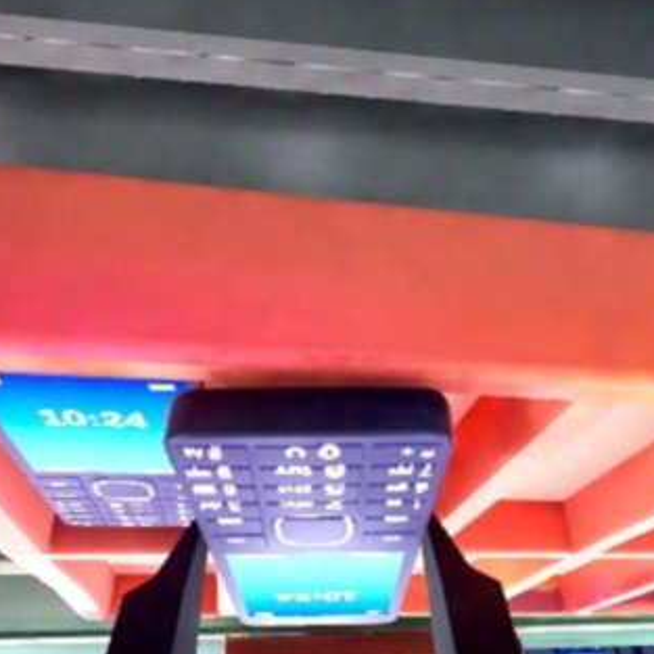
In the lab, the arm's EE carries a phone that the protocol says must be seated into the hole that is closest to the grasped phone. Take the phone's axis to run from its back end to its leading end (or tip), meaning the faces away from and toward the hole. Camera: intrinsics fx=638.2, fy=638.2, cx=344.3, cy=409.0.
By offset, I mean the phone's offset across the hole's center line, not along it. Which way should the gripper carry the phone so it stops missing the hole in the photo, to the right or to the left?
It should carry it to the right.

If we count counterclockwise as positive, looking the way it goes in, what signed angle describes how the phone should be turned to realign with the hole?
-9°

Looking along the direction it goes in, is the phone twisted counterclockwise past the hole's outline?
Yes.

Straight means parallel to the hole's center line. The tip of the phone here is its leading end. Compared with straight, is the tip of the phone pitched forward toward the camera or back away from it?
The tip is pitched back away from the camera.

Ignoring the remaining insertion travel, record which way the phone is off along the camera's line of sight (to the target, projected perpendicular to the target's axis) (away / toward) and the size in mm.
Toward, 14.6 mm

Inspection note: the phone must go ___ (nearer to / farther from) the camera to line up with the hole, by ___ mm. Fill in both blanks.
Farther from, 14.6 mm
